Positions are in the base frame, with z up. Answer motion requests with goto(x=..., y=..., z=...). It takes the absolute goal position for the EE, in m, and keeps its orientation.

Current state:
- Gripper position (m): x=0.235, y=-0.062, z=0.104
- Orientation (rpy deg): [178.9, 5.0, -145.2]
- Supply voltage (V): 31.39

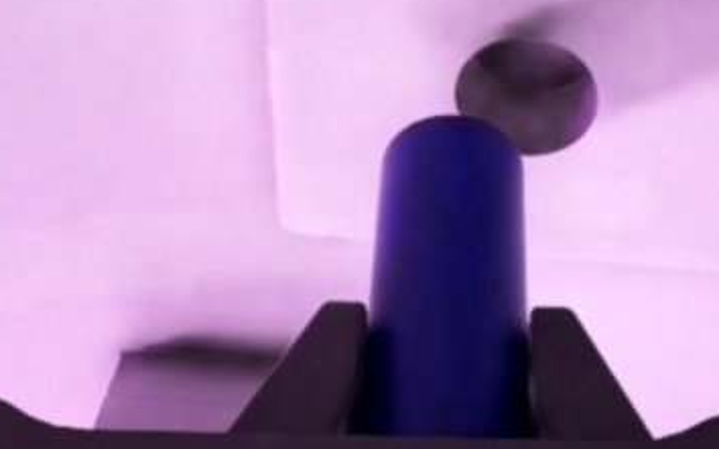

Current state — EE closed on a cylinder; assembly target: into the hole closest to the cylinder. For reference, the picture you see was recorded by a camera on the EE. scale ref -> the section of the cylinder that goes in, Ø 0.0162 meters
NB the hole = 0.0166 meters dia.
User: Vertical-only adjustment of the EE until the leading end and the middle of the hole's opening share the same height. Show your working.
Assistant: Now at x=0.235, y=-0.062, z=0.104
Move by x=0.000, y=0.000, z=-0.012
x: 0.235 + 0.000 = 0.235
y: -0.062 + 0.000 = -0.062
z: 0.104 - 0.012 = 0.092
Answer: goto(x=0.235, y=-0.062, z=0.092)
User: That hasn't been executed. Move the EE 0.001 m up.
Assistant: goto(x=0.235, y=-0.062, z=0.105)
